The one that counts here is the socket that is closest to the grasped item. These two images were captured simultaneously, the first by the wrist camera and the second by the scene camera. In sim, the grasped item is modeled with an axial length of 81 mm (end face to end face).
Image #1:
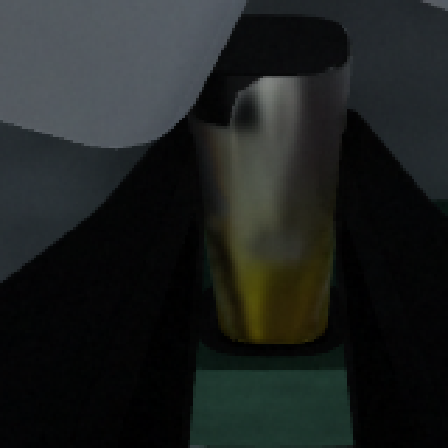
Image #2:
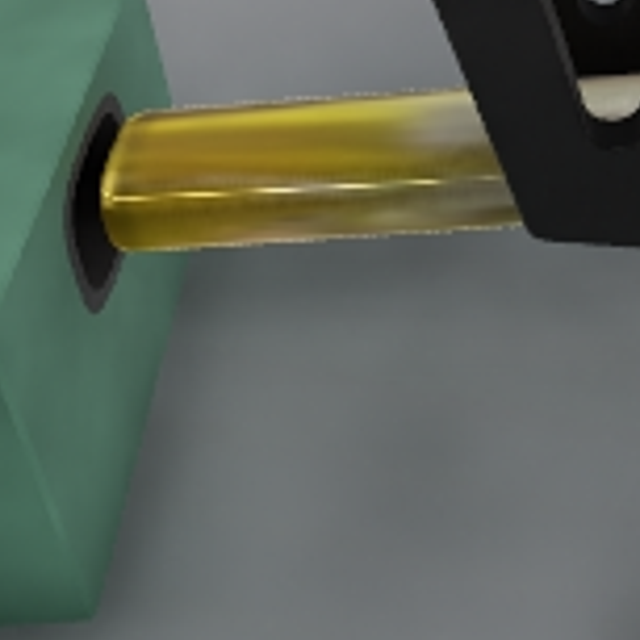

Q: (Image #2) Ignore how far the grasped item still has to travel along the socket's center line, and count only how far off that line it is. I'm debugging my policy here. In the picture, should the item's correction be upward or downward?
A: Downward

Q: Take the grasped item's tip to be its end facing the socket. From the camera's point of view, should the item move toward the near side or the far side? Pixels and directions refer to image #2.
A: Toward the far side.

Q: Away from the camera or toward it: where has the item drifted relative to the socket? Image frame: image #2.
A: Toward it
